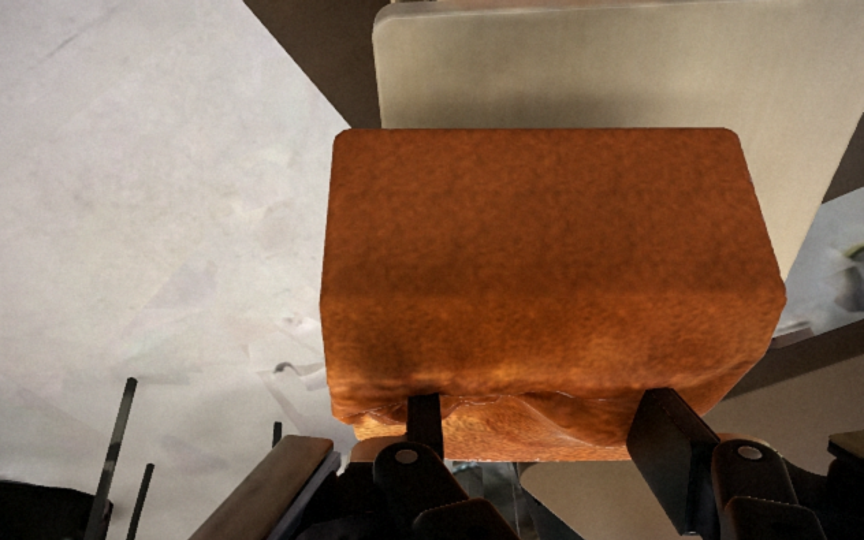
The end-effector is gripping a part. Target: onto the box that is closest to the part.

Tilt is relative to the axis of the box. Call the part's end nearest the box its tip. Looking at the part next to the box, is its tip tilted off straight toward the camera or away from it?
Its tip is tilted off toward the camera.

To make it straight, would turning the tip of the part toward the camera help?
No

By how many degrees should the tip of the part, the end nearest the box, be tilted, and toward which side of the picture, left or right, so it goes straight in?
4° to the left

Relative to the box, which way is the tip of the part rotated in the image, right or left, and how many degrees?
Right, 4 degrees

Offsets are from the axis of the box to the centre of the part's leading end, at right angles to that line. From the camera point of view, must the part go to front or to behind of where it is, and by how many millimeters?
To behind, 18 mm

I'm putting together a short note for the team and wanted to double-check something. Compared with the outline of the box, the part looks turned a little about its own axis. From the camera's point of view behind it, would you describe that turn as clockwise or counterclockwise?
Clockwise

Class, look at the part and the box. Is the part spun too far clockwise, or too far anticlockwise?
clockwise

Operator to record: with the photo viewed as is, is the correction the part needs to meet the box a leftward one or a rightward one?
Rightward

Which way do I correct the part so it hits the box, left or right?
right
